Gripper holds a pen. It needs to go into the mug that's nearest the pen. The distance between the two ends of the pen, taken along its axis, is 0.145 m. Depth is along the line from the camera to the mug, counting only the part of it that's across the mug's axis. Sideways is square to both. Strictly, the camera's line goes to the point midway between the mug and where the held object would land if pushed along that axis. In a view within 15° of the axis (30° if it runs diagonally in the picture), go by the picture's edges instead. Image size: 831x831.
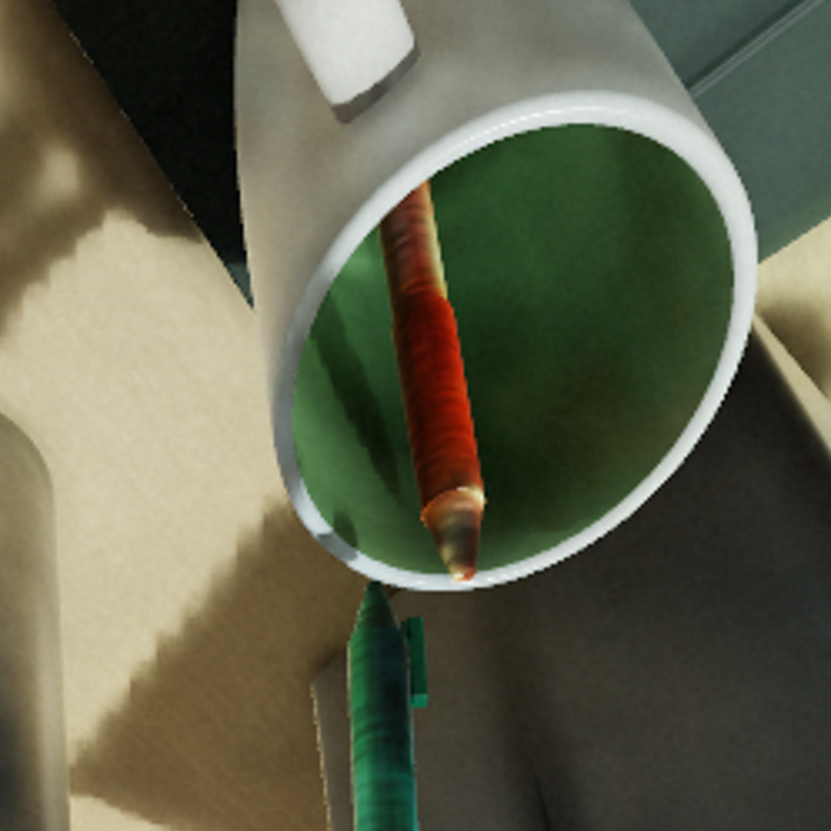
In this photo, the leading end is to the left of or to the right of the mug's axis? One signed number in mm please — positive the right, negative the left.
-31

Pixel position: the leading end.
(374, 585)

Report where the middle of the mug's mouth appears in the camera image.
(504, 396)

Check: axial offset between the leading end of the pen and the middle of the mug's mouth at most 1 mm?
No

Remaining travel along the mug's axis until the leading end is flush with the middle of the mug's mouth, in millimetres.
15 mm

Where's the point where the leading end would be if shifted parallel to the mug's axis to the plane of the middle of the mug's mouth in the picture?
(363, 535)

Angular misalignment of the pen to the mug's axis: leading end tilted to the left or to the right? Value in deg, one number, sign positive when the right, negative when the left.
8

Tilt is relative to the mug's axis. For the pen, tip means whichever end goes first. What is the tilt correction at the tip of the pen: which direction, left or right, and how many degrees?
Left, 8°

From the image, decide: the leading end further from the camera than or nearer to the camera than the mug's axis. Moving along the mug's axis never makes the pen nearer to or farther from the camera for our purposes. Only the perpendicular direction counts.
Further

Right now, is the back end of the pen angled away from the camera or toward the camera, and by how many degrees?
Away from the camera, 8 degrees

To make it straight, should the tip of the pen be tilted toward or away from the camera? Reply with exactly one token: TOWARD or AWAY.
AWAY
